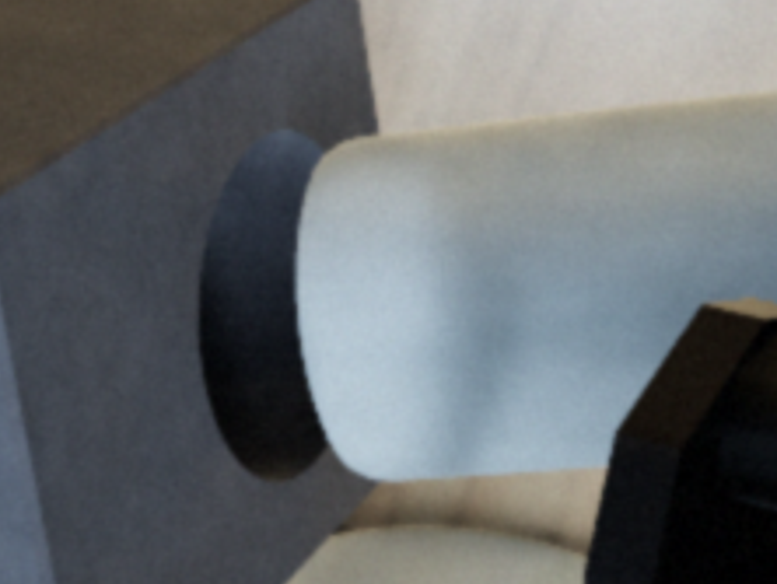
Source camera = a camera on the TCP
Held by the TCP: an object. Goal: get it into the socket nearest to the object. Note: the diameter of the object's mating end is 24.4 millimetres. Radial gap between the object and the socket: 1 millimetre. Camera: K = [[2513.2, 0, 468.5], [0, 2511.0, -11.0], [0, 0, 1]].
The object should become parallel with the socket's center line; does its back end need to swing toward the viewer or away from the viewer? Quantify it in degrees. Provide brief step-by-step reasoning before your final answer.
If it were straight, the object would be seen about 63° from end-on
It's seen about 70° from end-on
Its back end leans 70 - 63 = 7° away from the viewer, so its leading end points toward the viewer
Final answer: Toward, 7°

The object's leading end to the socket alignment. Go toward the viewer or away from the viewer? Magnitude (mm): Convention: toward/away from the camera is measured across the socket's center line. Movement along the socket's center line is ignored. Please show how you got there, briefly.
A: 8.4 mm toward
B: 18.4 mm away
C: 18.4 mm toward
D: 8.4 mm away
Leading end at (350,310), socket at (286,304)
Gap along the axis ≈ 9.7 mm
Pushed straight in, it lands at (231,307)
Its miss has a component of 54.7 px toward the viewer
Scale that way ≈ 6.48 px/mm
Offset = 54.7 / 6.48 = 8.4 mm
Final answer: D

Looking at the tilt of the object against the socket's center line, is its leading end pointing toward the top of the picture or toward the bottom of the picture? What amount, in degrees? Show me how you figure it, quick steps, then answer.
Leading end at (350,310)
20 mm back along its center line: (622,284)
If it were straight, that would be at (613,316)
The difference has a component of 32.7 px toward the top of the picture
At about 14.69 px/mm, that's 32.7 / 14.69 = 2.2 mm
Its back end leans asin(2.2 / 20) = 6° that way, so its leading end points toward the bottom of the picture
Final answer: Down, 6°

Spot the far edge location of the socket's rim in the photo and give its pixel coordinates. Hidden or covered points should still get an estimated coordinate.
(363,306)

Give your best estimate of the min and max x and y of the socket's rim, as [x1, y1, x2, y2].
[198, 130, 363, 480]

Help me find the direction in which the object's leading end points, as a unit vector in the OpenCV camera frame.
[-0.95, 0.12, 0.28]
